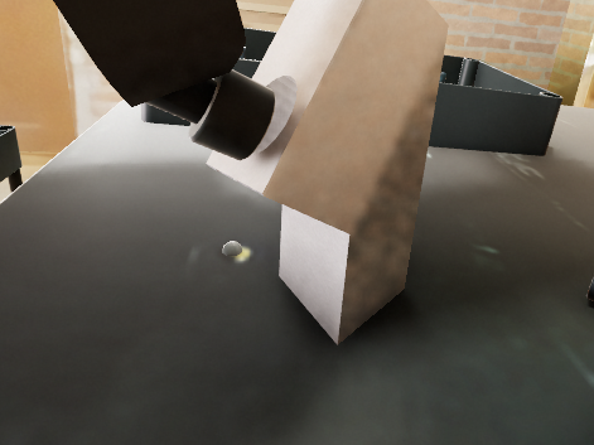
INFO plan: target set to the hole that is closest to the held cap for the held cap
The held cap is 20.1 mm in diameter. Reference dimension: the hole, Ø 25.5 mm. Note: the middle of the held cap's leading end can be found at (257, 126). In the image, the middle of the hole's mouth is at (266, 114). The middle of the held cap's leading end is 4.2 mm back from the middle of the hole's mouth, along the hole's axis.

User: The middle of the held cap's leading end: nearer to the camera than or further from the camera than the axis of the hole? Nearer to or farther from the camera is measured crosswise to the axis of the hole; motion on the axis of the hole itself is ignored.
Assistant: Nearer
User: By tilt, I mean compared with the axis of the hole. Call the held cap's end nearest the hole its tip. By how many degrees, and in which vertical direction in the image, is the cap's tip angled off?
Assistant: 5° up
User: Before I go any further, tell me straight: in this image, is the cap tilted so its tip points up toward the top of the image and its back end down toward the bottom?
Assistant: Yes
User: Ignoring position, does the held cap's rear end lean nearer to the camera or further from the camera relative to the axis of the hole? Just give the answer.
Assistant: Further
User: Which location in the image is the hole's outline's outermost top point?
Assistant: (289, 75)
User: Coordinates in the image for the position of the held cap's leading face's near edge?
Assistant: (267, 133)
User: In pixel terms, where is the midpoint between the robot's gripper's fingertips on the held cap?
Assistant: (185, 75)
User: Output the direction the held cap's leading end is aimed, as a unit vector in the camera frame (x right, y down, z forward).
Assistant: [0.77, 0.38, 0.52]
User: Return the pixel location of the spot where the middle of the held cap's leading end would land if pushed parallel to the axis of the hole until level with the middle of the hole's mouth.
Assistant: (270, 133)
